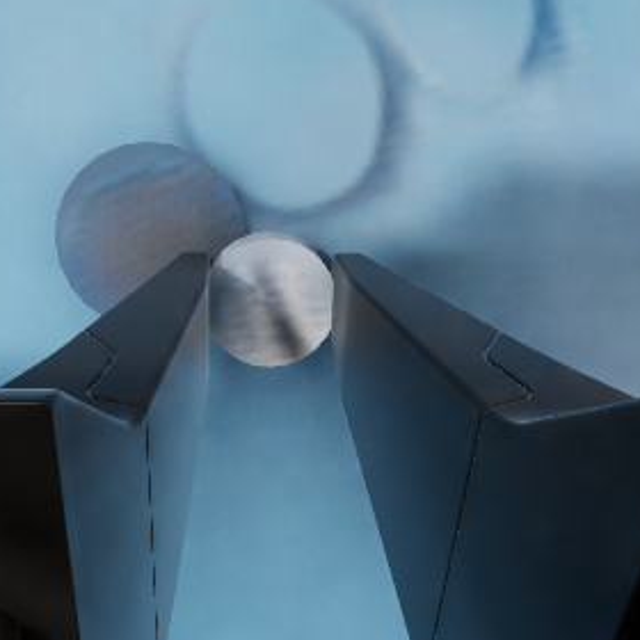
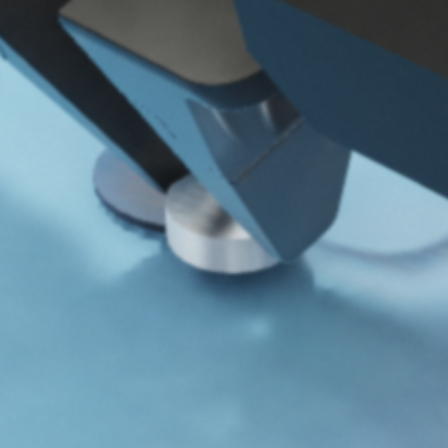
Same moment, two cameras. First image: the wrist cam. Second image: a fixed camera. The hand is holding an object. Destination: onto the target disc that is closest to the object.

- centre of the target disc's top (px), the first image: (150, 237)
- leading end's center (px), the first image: (267, 294)
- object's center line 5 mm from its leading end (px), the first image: (270, 302)
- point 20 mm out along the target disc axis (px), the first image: (139, 257)
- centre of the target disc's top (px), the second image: (190, 172)
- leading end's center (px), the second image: (234, 232)
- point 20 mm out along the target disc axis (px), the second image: (190, 59)
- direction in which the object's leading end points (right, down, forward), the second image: [0.06, 0.84, 0.55]
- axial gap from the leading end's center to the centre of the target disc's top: 2.1 mm
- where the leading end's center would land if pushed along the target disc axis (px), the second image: (234, 244)
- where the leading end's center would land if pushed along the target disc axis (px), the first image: (266, 291)
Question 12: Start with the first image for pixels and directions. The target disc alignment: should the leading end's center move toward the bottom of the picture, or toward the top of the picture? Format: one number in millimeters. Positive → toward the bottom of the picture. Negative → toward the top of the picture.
-8.8
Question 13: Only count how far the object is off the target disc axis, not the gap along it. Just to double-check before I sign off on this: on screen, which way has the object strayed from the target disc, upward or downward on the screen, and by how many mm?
Downward, 8.8 mm
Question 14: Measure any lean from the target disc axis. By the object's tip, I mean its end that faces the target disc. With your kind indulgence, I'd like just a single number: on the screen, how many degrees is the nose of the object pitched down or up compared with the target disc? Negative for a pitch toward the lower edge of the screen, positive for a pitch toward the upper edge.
+3°
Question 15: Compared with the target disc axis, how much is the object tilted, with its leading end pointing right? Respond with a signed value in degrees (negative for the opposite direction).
1
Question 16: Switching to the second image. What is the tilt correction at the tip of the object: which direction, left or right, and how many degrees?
Left, 2°
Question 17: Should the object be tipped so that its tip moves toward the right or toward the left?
Its tip should move toward the left.
